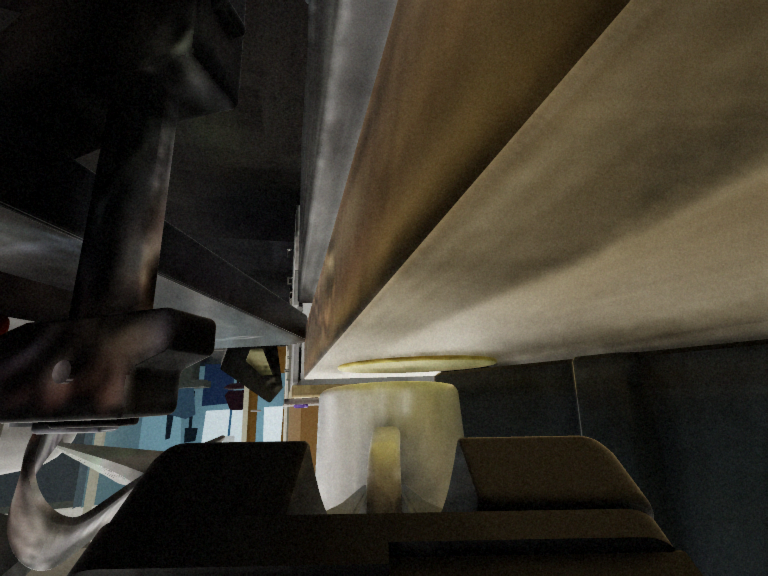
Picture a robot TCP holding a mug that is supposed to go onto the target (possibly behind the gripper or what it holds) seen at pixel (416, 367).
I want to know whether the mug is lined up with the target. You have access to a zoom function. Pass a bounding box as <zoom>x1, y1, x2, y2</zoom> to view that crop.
<zoom>250, 140, 630, 520</zoom>
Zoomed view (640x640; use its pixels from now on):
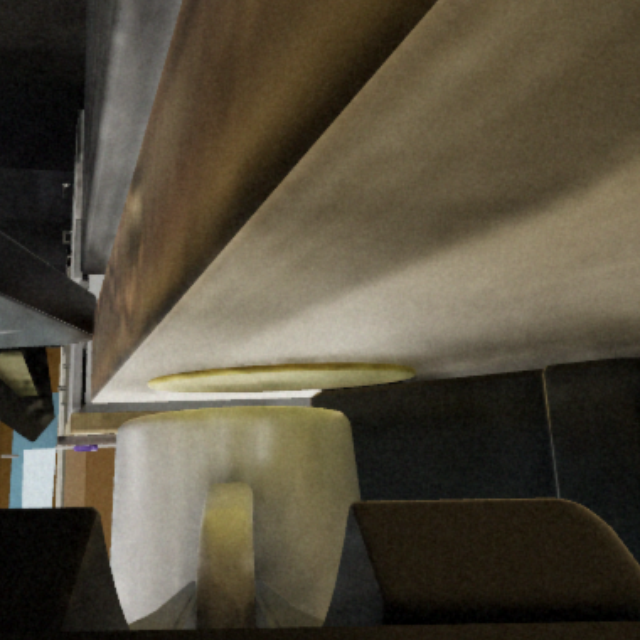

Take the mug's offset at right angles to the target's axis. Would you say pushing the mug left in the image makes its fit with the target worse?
Yes

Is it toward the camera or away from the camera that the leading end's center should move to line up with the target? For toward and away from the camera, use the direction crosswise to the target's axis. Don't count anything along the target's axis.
Toward

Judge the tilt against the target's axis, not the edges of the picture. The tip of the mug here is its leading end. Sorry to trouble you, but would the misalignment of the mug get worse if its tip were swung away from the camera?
Yes

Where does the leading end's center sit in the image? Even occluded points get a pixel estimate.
[233, 419]

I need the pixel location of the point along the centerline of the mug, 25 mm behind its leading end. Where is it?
[236, 502]

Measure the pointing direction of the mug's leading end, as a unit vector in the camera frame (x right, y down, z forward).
[-0.04, -0.93, 0.36]

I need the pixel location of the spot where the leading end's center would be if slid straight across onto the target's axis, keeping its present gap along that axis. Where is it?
[281, 414]
